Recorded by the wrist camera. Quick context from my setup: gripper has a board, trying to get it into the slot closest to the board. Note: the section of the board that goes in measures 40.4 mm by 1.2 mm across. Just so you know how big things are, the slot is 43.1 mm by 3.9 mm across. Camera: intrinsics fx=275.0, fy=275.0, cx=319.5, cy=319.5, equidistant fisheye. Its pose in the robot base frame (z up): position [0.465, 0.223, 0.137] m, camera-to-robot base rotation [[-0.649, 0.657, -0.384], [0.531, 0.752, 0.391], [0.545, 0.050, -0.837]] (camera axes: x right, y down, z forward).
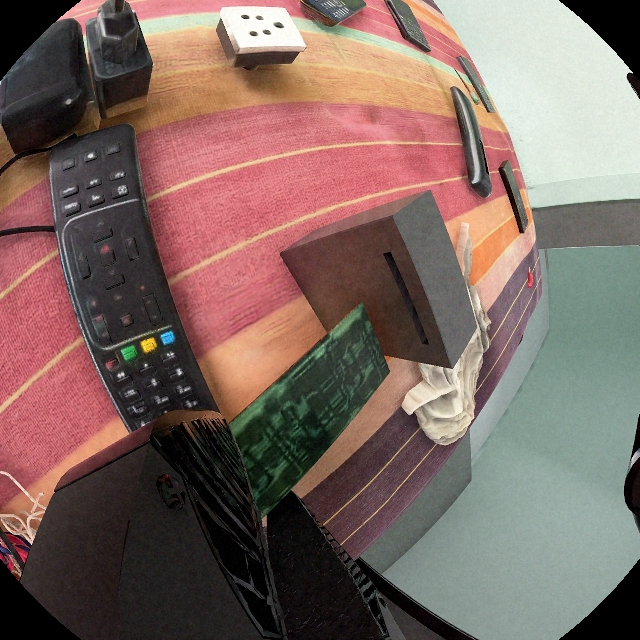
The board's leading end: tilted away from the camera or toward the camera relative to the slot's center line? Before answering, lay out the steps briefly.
If it were straight, the board would be seen about 60° from end-on
It's seen about 52° from end-on
Its tail end leans 60 - 52 = 8° toward the camera, so its leading end points away from the camera
Answer: Away
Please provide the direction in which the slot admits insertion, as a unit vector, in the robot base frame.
[-1.00, 0.07, 0.00]
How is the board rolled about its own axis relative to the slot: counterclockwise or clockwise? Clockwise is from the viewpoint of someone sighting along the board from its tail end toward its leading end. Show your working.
Across its leading end, its midline runs from x=361, y=301 to x=389, y=371
Matched to the slot, that would run from x=360, y=301 to x=390, y=371
So it's rolled about 2° clockwise
Answer: Clockwise
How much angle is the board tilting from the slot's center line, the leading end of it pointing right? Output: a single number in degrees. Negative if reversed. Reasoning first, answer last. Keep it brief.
Leading end at x=376, y=339
50 mm back along its center line: x=305, y=418
If it were straight, that would be at x=300, y=418
The difference has a component of 3.2 px right
At about 2.59 px/mm, that's 3.2 / 2.59 = 1.2 mm
Its tail end leans asin(1.2 / 50) = 1° that way, so its leading end points left
Answer: -1
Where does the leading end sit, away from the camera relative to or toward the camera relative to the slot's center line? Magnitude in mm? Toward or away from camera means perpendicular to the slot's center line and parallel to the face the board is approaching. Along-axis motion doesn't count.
Away, 28.4 mm
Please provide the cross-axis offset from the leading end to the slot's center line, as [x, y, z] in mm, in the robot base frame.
[-1.1, -17.0, 22.8]
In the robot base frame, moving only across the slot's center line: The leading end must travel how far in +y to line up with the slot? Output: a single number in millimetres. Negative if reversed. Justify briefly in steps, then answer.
Move right ≈ -0.4 mm, along [0.05, 0.81, 0.59]
Move away from the camera ≈ -28.4 mm, along [0.04, 0.59, -0.81]
y: -0.4 × 0.81 + -28.4 × 0.59 = -17.1 mm
Answer: -17.1
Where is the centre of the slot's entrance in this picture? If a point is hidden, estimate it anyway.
x=408, y=302
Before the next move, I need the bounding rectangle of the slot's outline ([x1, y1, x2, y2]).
[382, 251, 429, 344]
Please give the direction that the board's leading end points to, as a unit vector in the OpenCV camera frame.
[0.63, -0.55, 0.54]
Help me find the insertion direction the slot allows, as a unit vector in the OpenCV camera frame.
[0.68, -0.61, 0.41]
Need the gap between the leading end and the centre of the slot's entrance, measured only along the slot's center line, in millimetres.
5.4 mm
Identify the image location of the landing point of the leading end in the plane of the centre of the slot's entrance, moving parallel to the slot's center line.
x=383, y=331
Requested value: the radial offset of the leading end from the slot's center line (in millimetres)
28.4 mm
